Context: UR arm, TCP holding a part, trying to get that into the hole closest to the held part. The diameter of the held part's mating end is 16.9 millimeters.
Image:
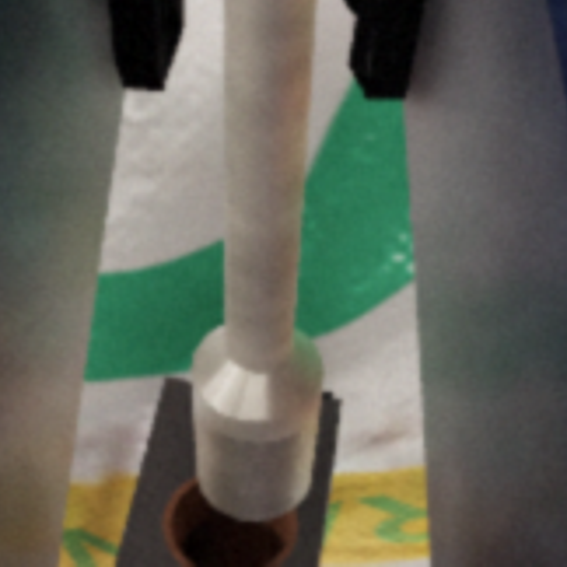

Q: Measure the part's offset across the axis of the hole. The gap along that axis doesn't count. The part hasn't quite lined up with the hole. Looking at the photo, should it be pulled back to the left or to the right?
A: It should be pulled back to the left.
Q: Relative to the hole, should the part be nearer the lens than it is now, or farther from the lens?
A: Farther
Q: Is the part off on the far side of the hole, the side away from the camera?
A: No
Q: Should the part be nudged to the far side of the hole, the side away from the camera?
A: Yes
